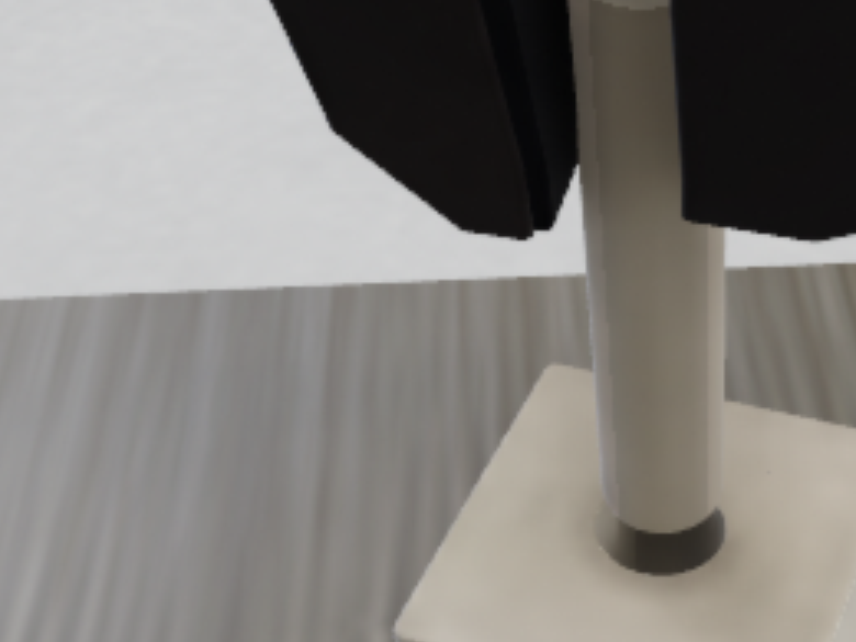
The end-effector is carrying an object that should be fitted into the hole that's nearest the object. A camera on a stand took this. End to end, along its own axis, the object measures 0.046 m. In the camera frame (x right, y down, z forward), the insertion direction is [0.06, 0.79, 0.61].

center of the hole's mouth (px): (660, 525)
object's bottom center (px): (662, 486)
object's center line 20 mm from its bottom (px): (656, 295)
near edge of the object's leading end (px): (664, 536)
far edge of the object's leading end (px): (661, 438)
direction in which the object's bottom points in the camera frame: [0.06, 0.69, 0.73]
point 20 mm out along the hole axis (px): (654, 309)
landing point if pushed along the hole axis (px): (663, 528)
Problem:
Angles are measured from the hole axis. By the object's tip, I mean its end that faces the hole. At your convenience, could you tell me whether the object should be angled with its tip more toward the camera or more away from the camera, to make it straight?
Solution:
Toward
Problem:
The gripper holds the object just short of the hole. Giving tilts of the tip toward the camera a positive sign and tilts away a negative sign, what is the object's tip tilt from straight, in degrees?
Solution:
-9.2°
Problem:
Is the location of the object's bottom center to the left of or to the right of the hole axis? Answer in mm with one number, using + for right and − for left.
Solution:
0
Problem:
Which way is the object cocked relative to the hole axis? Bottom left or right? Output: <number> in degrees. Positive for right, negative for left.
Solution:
+0.2
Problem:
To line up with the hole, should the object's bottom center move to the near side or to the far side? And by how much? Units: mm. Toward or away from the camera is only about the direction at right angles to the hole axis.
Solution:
0 mm
